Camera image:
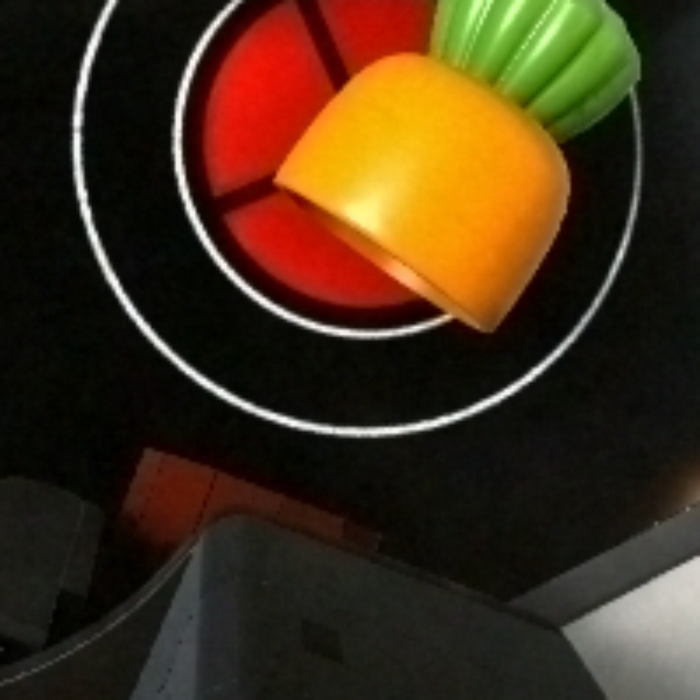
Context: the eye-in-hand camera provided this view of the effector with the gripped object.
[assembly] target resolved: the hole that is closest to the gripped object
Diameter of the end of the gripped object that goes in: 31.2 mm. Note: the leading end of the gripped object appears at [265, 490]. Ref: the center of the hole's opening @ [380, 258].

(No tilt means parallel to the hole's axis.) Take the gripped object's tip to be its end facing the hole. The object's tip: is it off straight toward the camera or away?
Away, by 11°.

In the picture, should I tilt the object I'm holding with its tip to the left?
No

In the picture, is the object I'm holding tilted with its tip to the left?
Yes

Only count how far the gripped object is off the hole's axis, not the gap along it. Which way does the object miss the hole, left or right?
right

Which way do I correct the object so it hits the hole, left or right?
left
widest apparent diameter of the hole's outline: 238 px
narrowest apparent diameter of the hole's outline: 15 px
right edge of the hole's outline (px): [479, 327]
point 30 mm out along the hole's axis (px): [256, 433]
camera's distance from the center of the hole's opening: 16.9 cm
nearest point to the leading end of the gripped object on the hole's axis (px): [242, 453]
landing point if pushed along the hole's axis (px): [417, 275]
